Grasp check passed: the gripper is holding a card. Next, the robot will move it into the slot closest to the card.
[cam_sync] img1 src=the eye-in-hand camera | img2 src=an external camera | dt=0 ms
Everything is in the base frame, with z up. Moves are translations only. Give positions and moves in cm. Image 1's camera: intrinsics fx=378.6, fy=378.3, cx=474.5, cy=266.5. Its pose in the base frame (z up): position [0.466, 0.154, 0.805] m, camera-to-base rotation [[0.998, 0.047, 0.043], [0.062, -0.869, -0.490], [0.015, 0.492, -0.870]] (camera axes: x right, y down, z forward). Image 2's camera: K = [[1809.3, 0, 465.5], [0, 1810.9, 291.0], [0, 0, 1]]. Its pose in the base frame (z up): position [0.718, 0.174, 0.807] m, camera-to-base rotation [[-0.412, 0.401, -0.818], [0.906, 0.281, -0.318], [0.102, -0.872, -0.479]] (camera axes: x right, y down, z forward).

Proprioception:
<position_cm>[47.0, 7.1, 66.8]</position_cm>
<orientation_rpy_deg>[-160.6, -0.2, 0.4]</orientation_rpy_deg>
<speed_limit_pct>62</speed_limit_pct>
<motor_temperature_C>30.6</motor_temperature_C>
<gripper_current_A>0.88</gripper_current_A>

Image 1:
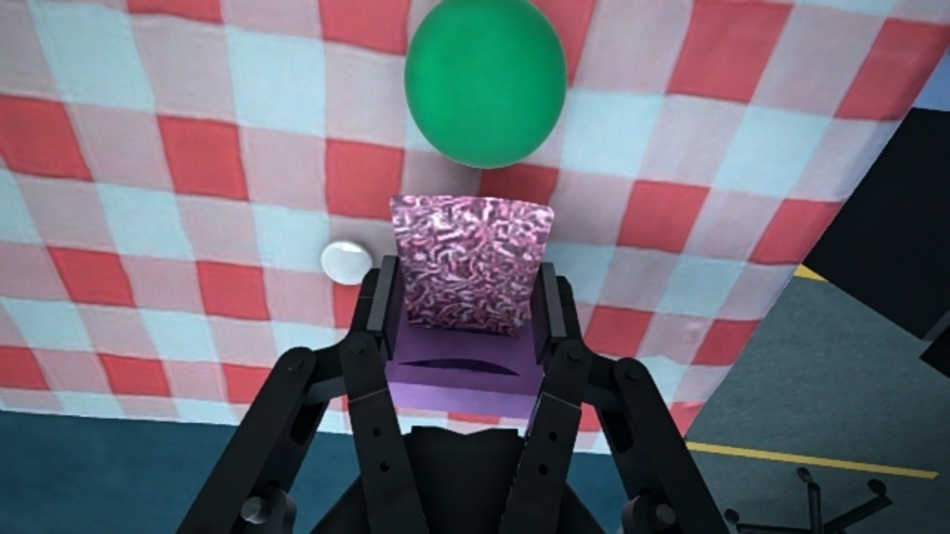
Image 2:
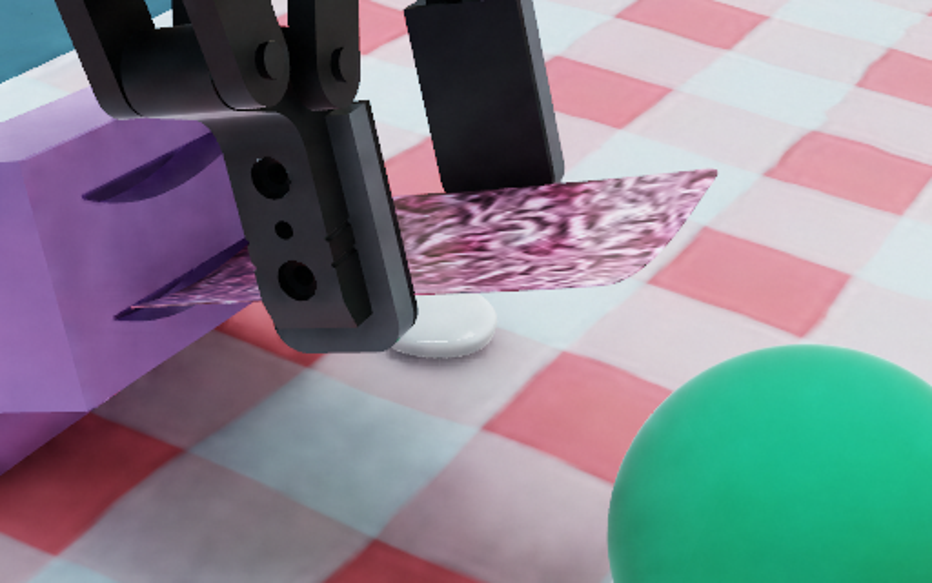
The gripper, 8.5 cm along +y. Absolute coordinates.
[47.0, 15.6, 66.8]
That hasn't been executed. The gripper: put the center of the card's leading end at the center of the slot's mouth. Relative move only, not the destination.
[0.0, 0.0, -0.3]
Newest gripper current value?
0.88 A
